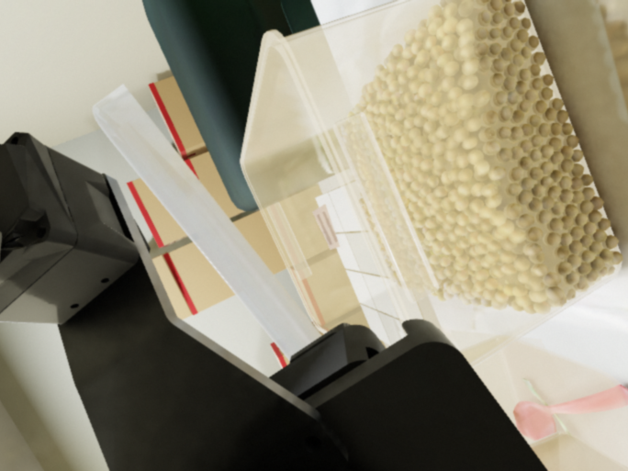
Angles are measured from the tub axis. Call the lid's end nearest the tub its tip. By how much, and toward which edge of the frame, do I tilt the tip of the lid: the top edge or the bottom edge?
13° toward the bottom edge

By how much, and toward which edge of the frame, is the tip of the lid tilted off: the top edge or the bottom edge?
13° toward the top edge

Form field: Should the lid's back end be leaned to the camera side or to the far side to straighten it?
The back end should be leaned 6° to the camera side.

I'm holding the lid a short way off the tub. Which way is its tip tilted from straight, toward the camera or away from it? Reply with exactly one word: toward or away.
toward

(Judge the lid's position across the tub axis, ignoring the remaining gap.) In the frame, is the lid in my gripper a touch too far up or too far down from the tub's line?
up
